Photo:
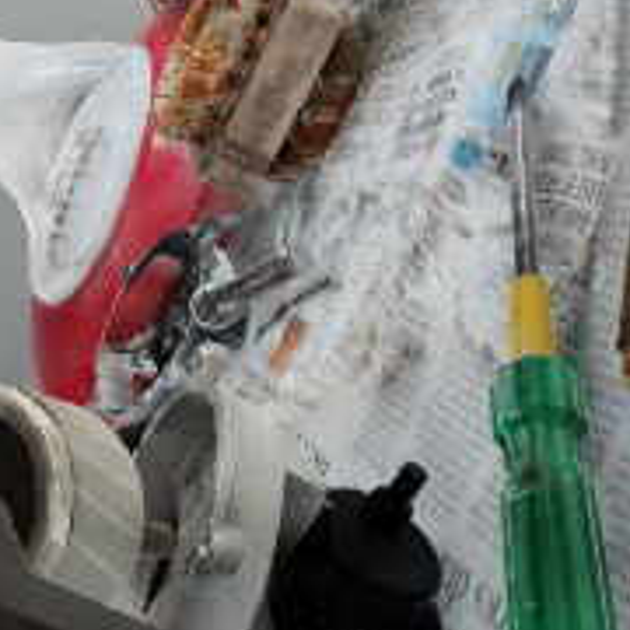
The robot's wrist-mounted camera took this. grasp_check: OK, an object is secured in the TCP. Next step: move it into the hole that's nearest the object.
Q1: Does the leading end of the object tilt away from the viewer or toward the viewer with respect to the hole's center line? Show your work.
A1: If it were straight, the object would be seen about 73° from end-on
It's seen about 32° from end-on
Its back end leans 73 - 32 = 41° toward the viewer, so its leading end points away from the viewer
Answer: away
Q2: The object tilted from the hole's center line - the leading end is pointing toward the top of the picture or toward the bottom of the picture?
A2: up
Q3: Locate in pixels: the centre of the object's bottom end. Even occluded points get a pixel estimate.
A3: (162, 542)
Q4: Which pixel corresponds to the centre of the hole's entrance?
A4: (192, 562)
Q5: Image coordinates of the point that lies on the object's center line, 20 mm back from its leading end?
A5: (111, 532)
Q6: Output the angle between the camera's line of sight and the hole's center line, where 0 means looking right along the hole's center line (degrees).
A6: 71°
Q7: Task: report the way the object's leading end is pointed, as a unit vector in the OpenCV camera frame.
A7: [0.55, 0.28, 0.79]
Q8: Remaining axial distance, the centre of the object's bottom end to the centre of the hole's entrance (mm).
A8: 7.9 mm
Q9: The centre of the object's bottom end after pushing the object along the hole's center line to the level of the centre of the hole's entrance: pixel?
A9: (194, 553)
